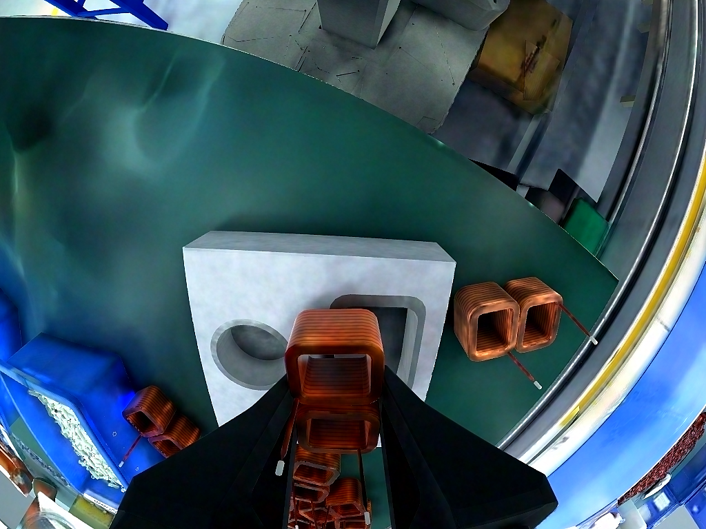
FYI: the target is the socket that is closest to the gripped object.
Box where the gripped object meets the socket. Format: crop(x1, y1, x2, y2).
crop(160, 229, 460, 529)
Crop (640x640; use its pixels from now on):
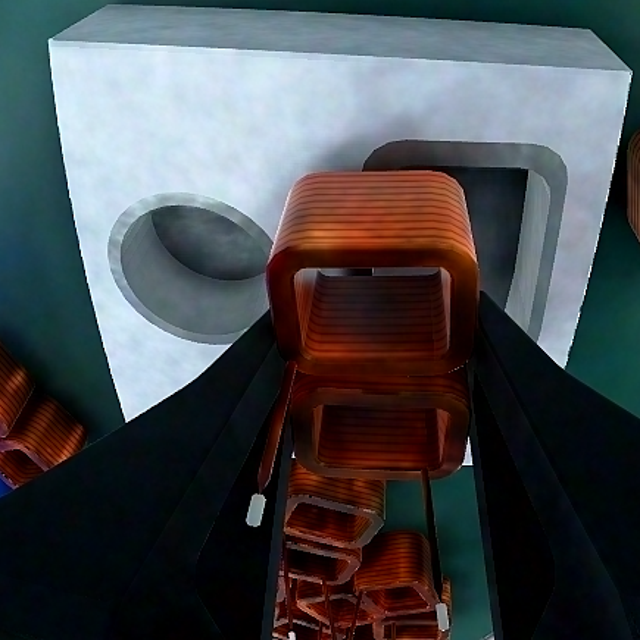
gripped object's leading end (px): (380, 297)
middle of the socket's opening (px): (454, 292)
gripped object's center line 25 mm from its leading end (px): (377, 396)
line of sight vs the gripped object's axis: 39 deg
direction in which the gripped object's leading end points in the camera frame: [-0.02, -0.33, 0.94]
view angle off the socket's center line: 38 deg
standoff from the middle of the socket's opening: 6 mm
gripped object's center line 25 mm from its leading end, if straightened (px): (376, 396)
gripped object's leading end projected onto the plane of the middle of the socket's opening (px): (381, 279)
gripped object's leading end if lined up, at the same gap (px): (456, 310)

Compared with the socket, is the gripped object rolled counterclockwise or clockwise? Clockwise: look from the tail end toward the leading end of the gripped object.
counterclockwise

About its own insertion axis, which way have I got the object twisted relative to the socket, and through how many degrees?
Counterclockwise, through 3 degrees.

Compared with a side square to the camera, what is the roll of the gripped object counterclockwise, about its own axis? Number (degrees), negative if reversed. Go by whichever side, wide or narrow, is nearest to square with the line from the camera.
3

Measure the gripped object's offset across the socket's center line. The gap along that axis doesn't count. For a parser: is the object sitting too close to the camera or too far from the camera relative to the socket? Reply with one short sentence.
It is too close to the camera.

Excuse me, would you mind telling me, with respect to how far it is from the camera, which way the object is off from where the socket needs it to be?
Too near the camera
